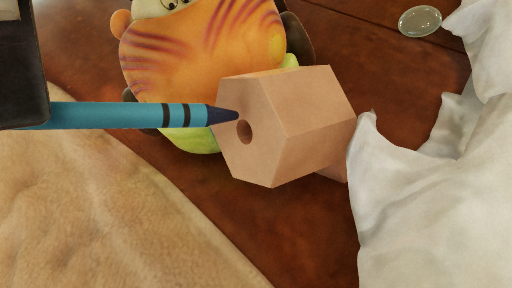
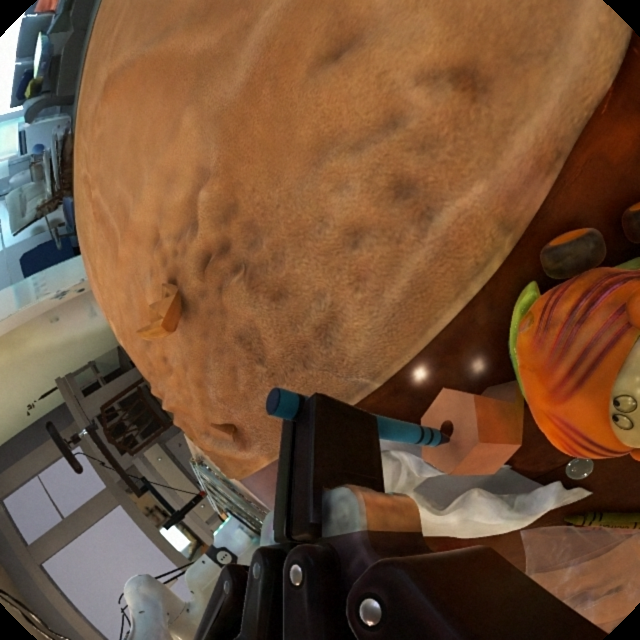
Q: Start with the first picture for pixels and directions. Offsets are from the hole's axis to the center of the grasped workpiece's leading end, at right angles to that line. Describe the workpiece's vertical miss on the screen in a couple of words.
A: Too far up
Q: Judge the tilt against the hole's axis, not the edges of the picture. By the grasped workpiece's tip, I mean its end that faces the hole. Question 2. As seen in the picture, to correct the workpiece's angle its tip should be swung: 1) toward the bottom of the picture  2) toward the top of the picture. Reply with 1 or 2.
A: 2
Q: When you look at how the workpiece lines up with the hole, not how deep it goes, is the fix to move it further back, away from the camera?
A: Yes
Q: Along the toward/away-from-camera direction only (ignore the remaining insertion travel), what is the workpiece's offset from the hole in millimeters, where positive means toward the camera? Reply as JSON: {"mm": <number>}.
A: {"mm": 1.9}
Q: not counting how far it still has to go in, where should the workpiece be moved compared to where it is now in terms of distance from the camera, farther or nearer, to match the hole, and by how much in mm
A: farther, 1.9 mm
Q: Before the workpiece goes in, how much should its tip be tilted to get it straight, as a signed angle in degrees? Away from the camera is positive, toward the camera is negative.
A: +9°
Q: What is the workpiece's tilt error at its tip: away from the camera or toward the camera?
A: The tip is off by 9° toward the camera.
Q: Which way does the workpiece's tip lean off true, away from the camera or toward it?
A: Toward
